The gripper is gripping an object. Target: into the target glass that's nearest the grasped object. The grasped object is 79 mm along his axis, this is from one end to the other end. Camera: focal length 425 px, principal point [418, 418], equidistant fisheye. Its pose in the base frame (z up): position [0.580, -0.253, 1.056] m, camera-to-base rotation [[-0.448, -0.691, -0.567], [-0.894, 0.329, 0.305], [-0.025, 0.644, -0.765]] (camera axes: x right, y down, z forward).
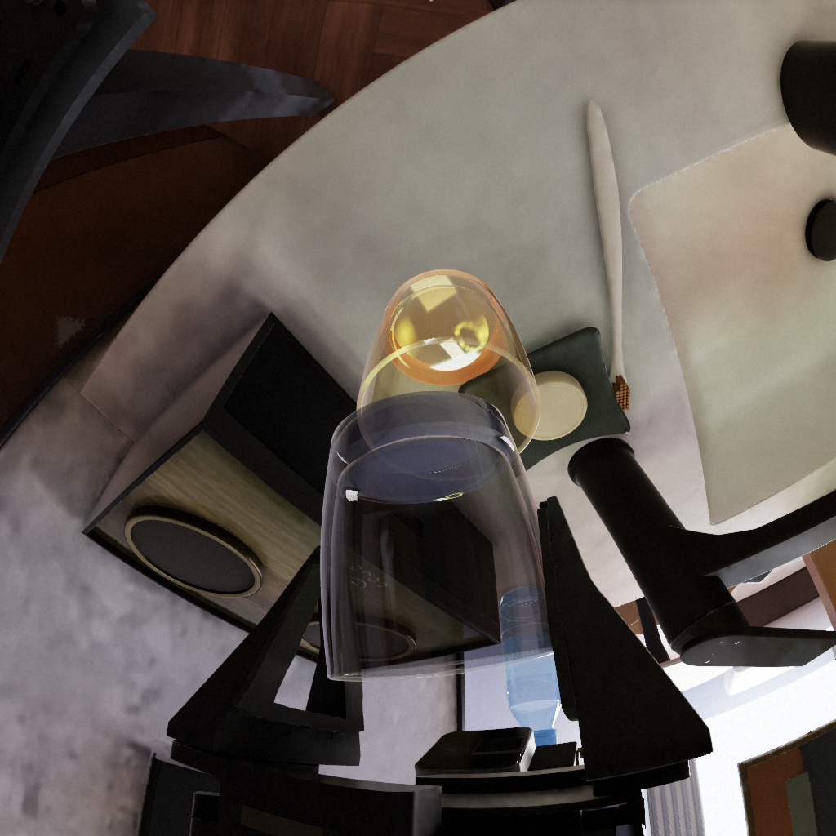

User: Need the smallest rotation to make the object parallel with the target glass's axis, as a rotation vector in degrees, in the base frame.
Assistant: [1, 20, 0]

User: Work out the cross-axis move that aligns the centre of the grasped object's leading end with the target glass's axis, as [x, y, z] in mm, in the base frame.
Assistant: [-7.0, -9.1, 0.0]

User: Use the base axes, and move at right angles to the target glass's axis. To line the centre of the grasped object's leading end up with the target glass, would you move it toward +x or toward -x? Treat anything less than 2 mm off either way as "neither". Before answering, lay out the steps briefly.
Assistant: Move to the right ≈ 11.2 mm, along [-0.42, -0.91, 0.00]
Move away from the viewer ≈ 2.5 mm, along [-0.91, 0.42, 0.00]
x: 11.2 × -0.42 + 2.5 × -0.91 = -7.0 mm
Answer: -x

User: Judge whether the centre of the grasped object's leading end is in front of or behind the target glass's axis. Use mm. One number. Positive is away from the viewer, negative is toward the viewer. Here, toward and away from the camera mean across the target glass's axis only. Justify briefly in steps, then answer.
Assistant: Leading end at [419, 438], target glass at [449, 419]
Gap along the axis ≈ 13.1 mm
Pushed straight in, it lands at [419, 414]
Its miss has a component of 5.0 px toward the viewer
Scale that way ≈ 2.01 px/mm
Offset = 5.0 / 2.01 = 2.5 mm
Answer: -2.5

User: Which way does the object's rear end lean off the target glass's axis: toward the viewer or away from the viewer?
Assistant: away

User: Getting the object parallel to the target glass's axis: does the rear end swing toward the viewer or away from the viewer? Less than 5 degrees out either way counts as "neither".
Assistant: toward

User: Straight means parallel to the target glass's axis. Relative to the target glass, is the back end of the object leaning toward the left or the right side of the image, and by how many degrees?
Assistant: Toward the right side, 7 degrees

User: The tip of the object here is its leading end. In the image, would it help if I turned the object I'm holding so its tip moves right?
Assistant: Yes

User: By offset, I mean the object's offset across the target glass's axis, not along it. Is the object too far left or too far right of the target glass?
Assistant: left

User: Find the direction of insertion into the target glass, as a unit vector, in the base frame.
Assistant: [0.00, 0.00, -1.00]

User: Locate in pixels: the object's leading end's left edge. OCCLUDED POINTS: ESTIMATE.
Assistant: [333, 447]

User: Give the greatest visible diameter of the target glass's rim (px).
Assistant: 175

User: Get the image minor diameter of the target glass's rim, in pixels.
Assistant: 135

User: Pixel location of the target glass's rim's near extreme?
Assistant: [450, 342]

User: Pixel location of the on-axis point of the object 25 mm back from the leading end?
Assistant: [427, 504]

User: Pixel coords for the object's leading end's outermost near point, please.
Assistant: [419, 387]

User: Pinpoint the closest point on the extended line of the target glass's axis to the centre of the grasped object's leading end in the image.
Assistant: [450, 443]

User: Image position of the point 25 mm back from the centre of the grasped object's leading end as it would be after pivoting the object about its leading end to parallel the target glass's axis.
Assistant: [417, 492]

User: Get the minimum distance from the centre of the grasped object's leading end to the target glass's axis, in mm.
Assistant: 11.5
